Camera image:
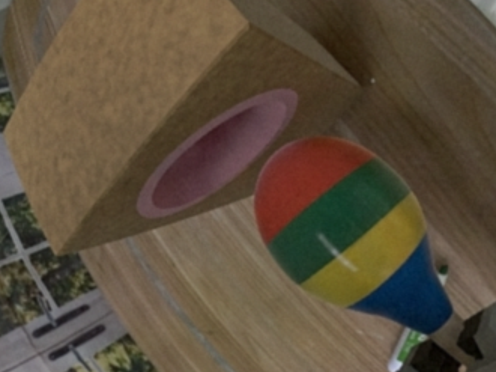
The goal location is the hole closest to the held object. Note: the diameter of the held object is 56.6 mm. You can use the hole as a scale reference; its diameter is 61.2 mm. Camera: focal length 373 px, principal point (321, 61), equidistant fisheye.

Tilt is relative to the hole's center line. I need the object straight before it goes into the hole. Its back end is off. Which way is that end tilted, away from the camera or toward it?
Toward the camera.
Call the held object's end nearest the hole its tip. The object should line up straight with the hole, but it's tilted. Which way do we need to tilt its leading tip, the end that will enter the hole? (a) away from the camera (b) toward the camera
b
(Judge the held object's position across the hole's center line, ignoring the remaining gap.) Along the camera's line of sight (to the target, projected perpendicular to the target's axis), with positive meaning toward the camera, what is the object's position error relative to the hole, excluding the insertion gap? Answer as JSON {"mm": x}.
{"mm": -13.4}
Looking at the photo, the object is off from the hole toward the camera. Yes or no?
No
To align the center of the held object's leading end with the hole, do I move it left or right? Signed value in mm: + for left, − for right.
18.1
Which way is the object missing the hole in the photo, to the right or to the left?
It's missing it to the right.
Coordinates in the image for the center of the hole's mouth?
(222, 159)
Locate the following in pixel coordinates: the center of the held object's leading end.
(278, 153)
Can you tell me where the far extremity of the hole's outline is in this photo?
(238, 171)
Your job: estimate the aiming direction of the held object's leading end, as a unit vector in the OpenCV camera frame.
[-0.66, -0.65, 0.37]
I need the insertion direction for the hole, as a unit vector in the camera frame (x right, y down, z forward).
[-0.66, -0.68, 0.30]
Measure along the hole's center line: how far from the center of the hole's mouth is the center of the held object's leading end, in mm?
8.6 mm
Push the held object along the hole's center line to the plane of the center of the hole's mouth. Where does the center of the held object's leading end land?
(264, 137)
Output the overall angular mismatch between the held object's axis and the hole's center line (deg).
4°
